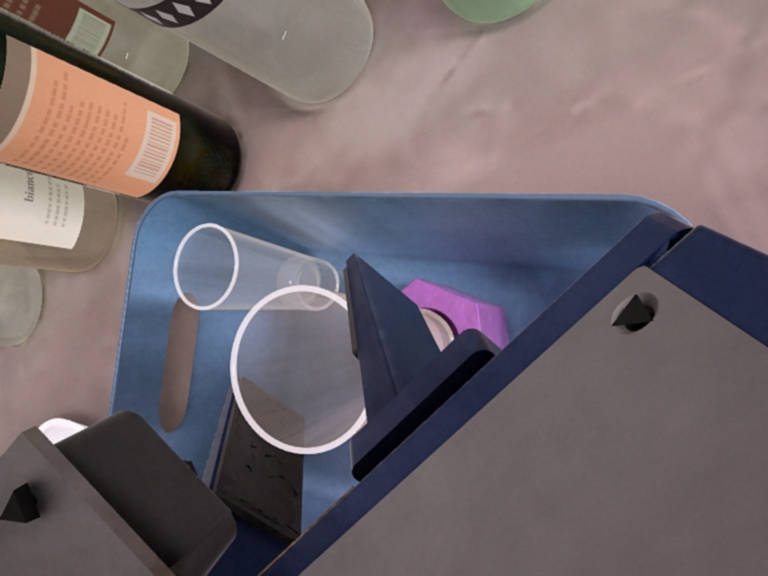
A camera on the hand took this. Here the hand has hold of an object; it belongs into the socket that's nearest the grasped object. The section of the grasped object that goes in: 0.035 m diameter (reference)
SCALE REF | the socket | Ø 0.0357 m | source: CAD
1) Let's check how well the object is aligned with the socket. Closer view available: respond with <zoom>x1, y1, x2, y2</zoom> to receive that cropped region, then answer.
<zoom>220, 150, 560, 490</zoom>
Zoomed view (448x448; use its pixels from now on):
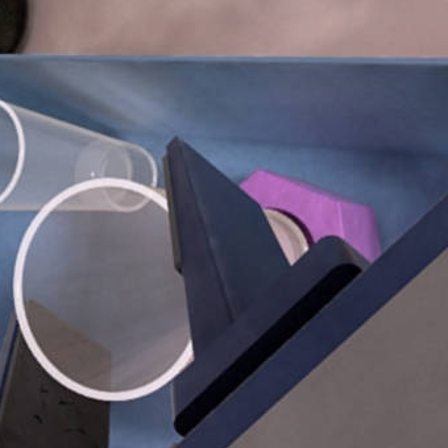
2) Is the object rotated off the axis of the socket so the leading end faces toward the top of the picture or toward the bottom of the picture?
Up
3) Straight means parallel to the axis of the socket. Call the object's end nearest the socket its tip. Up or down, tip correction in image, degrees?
Down 3°
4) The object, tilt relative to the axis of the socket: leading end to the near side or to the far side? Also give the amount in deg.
7 deg to the far side
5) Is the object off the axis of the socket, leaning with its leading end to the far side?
Yes
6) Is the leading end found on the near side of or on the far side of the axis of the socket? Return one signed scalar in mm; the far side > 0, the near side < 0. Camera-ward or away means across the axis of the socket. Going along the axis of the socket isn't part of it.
0.2
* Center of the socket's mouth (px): [268, 259]
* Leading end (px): [261, 259]
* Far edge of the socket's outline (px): [221, 259]
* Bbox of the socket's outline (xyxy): [222, 207, 317, 311]
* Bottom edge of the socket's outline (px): [268, 312]
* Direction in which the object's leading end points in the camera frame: [0.37, 0.04, 0.93]
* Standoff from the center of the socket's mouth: 4.8 mm
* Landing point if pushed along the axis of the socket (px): [267, 259]
